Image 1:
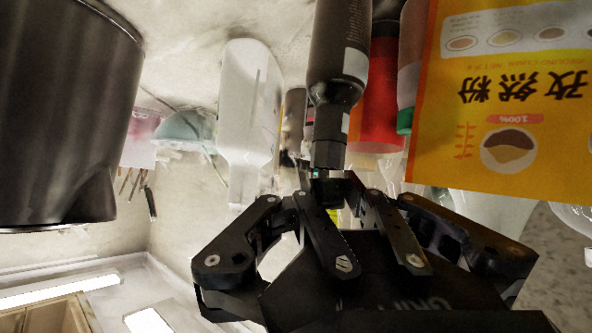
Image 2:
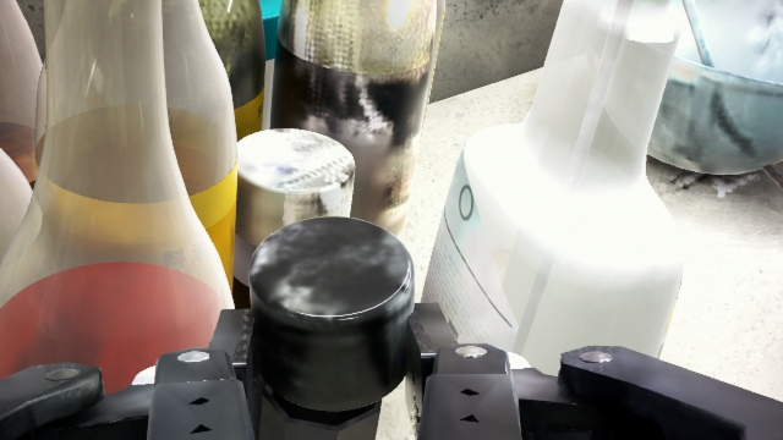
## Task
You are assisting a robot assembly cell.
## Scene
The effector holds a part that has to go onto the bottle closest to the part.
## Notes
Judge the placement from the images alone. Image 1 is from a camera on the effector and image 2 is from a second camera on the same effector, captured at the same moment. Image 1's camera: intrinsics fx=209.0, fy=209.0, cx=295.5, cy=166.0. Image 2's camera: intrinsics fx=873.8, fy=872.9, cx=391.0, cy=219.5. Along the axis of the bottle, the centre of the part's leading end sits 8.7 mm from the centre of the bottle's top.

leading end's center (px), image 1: (323, 178)
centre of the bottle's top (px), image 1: (326, 168)
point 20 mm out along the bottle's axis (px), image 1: (324, 192)
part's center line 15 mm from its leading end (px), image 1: (324, 197)
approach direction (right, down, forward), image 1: [0.10, -0.99, 0.08]
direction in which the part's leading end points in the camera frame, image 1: [-0.02, -0.99, 0.11]
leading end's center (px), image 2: (334, 351)
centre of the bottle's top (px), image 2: (323, 382)
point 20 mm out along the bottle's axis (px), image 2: (332, 312)
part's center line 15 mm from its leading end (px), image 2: (332, 299)
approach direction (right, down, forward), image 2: [-0.13, 0.82, 0.55]
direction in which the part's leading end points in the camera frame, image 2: [-0.01, 0.80, 0.60]
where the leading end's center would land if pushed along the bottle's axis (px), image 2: (330, 380)
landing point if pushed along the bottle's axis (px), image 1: (324, 168)

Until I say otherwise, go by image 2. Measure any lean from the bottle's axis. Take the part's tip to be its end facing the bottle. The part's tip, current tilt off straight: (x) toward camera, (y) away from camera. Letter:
y

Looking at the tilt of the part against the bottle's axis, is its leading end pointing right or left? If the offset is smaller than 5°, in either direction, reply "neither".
right

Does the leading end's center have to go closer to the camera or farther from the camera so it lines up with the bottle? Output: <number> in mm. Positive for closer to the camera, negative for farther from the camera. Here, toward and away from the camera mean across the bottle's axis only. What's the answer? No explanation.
0.8

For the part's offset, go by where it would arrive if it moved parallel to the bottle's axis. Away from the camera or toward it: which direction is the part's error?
Away from the camera.

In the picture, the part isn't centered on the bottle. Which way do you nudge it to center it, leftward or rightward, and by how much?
Leftward, 1.4 mm

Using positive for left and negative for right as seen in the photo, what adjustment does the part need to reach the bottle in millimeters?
+1.4 mm

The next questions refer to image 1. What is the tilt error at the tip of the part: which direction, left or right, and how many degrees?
Left, 7°

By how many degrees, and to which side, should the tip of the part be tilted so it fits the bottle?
7° to the right
